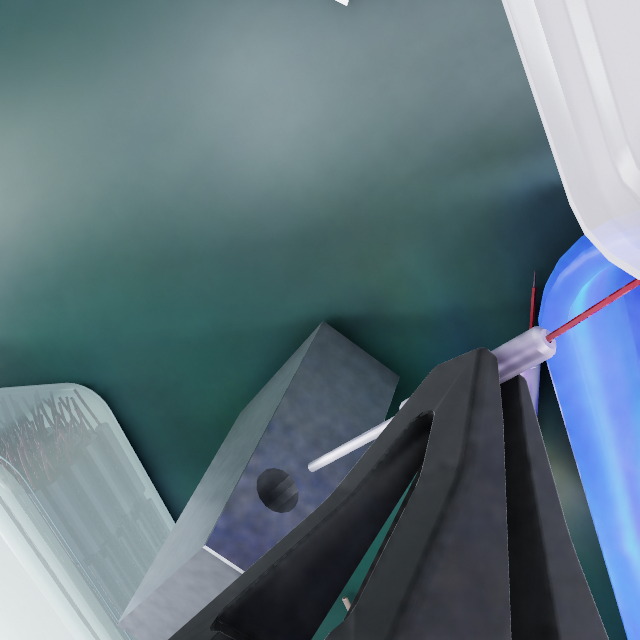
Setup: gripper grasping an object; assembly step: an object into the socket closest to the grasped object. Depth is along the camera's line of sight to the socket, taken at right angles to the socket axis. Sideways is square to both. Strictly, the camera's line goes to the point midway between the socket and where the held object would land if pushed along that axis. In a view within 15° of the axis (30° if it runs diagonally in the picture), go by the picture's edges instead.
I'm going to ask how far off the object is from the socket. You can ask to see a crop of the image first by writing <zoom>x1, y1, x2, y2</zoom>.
<zoom>210, 370, 400, 560</zoom>
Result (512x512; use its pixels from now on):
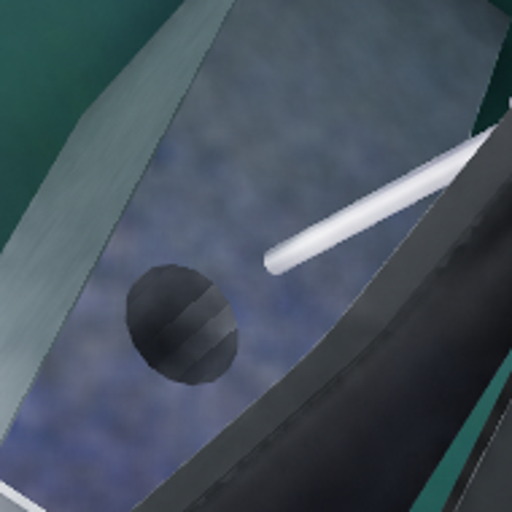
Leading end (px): x=271, y=263
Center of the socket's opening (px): x=182, y=323
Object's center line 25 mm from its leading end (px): x=444, y=168
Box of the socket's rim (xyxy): [125, 264, 238, 384]
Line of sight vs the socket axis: 37.9°
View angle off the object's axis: 39.4°
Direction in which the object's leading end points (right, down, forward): [-0.57, 0.45, 0.69]
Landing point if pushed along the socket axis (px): x=218, y=309
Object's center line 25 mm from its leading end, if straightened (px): x=425, y=130

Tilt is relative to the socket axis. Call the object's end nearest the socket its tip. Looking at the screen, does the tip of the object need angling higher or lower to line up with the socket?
Lower

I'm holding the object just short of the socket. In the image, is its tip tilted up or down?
Up

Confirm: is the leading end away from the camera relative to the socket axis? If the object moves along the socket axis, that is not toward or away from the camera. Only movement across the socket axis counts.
Yes

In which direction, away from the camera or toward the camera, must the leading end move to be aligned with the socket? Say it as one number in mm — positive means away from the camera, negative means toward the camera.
-4.3
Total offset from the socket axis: 4.5 mm
